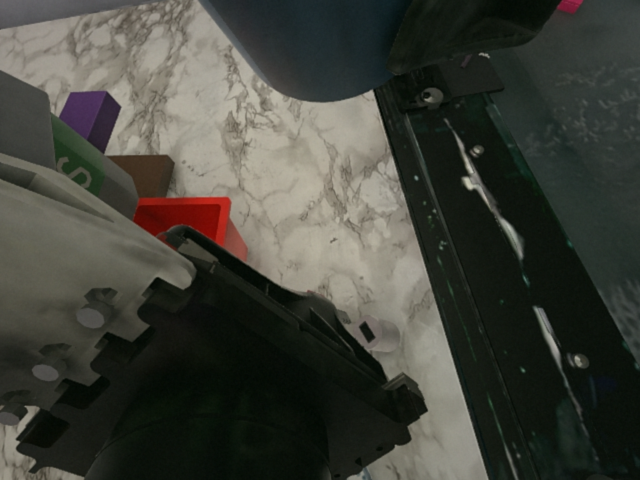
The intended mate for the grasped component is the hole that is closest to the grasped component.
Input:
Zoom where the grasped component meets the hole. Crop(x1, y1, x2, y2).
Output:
crop(310, 270, 410, 370)
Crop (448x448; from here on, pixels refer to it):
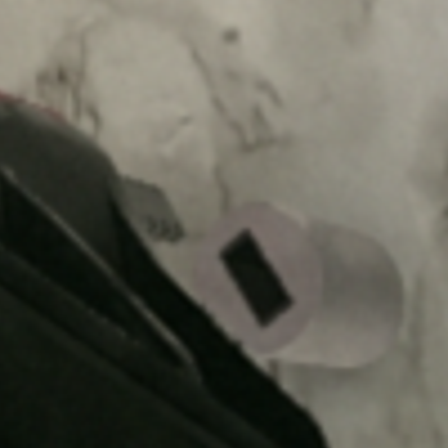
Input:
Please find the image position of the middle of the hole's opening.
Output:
[254, 277]
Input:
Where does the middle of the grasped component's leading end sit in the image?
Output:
[176, 217]
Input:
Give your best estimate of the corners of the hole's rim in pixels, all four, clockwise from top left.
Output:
[221, 257], [249, 234], [289, 299], [260, 322]
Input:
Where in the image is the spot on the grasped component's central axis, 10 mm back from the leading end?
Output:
[144, 209]
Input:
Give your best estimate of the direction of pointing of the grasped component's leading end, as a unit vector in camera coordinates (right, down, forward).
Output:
[0.59, 0.35, 0.73]
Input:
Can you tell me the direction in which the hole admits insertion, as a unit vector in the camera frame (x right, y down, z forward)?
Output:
[0.61, 0.34, 0.72]
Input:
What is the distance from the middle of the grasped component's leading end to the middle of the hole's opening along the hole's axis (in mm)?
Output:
33.1
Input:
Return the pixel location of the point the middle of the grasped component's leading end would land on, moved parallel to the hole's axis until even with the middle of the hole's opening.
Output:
[270, 242]
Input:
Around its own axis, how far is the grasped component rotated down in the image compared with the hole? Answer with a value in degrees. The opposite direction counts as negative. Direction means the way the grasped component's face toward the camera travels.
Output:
1
